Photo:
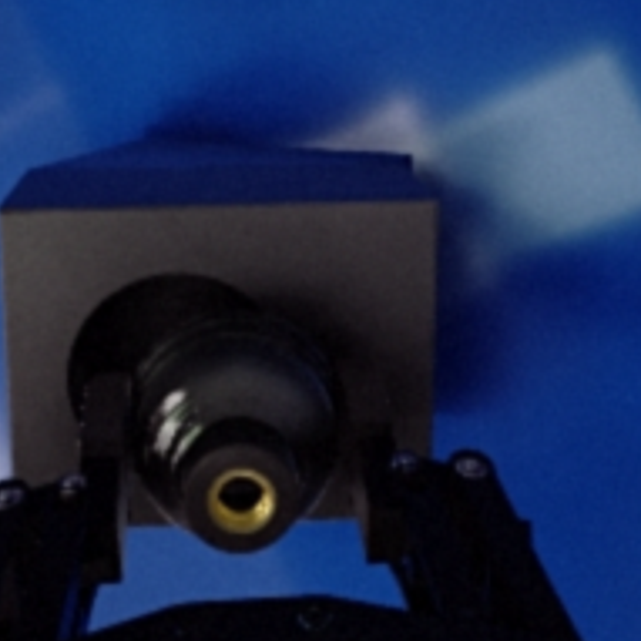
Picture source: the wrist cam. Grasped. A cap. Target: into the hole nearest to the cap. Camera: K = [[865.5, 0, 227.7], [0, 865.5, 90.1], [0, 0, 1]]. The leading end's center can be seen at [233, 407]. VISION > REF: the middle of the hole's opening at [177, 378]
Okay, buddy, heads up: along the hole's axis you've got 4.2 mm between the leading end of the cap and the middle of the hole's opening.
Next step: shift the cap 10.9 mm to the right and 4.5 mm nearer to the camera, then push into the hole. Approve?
Not yet. That move goes the wrong way. Move the cap 10.9 mm to the left and 4.5 mm nearer to the camera. Then slide it straight in.
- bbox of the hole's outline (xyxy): [67, 273, 287, 479]
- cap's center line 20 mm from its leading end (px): [238, 463]
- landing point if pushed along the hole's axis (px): [232, 397]
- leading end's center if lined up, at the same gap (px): [177, 388]
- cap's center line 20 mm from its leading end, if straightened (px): [238, 466]
